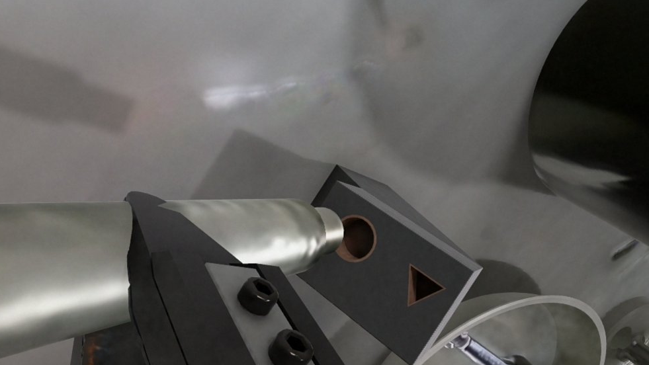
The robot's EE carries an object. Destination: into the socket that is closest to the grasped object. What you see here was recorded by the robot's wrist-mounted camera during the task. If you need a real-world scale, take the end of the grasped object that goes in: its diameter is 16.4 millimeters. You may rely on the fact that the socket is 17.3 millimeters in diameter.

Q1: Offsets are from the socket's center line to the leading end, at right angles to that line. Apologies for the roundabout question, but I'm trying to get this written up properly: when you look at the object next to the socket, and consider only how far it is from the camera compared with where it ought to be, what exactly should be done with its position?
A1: Move it farther from the camera
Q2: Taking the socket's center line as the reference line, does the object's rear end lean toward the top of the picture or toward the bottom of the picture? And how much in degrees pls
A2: Down, 5.7 degrees
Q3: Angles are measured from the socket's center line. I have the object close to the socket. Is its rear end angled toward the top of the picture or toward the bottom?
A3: Bottom
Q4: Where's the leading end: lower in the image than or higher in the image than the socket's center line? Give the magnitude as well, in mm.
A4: Higher, 2.0 mm
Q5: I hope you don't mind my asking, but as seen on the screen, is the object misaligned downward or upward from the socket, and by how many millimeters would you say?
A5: Upward, 2.0 mm
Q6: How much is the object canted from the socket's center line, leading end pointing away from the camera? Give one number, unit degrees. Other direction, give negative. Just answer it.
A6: -3.7
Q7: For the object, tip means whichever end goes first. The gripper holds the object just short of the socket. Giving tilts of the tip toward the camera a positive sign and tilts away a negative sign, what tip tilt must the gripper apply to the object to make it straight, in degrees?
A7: -3.7°
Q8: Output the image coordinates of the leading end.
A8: (321, 231)
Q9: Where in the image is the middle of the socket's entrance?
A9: (353, 238)
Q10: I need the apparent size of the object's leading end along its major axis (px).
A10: 48 px
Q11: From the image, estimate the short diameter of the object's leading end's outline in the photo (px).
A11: 42 px
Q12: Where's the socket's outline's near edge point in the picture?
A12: (374, 239)
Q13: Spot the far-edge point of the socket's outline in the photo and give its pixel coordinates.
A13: (334, 237)
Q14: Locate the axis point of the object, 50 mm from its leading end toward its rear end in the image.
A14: (229, 244)
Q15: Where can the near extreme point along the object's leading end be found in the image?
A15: (343, 232)
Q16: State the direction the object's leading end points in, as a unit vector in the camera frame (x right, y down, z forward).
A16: [0.45, 0.03, 0.89]
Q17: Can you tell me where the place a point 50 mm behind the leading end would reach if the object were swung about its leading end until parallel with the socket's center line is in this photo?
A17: (240, 225)
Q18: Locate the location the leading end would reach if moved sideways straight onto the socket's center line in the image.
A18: (318, 236)
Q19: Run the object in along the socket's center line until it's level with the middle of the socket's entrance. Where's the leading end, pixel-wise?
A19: (356, 233)
